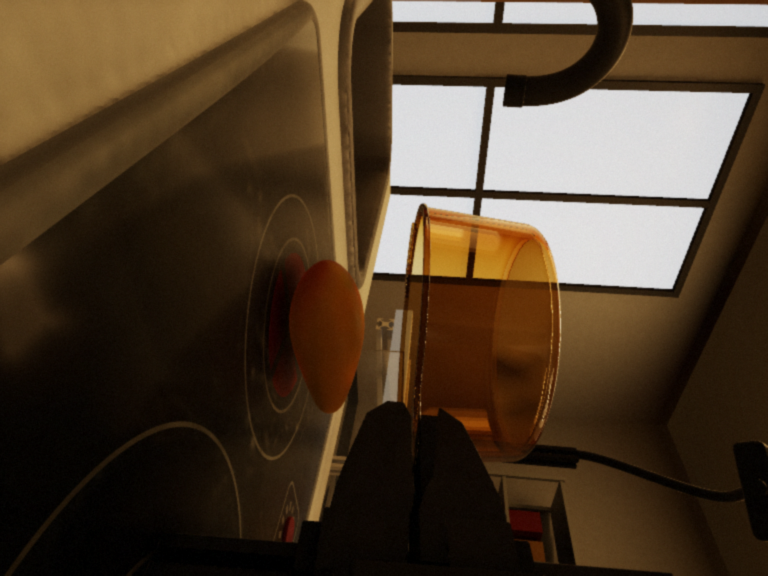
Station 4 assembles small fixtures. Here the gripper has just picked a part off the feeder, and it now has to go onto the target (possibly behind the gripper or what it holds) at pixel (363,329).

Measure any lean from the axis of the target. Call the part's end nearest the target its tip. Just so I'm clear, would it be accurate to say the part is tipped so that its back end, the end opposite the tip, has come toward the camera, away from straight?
No
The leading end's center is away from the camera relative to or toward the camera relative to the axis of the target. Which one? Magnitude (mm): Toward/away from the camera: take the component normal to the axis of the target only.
Hard to tell from this view: probably between 12 mm toward and 0 mm. A closer look or another angle would help.
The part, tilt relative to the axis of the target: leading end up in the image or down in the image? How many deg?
up, 1°
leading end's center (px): (408, 331)
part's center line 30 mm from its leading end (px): (497, 339)
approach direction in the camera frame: [-0.99, -0.06, 0.09]
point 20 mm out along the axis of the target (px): (420, 333)
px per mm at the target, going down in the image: 2.9
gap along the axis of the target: 16 mm
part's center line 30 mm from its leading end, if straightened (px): (499, 337)
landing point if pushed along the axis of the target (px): (361, 328)
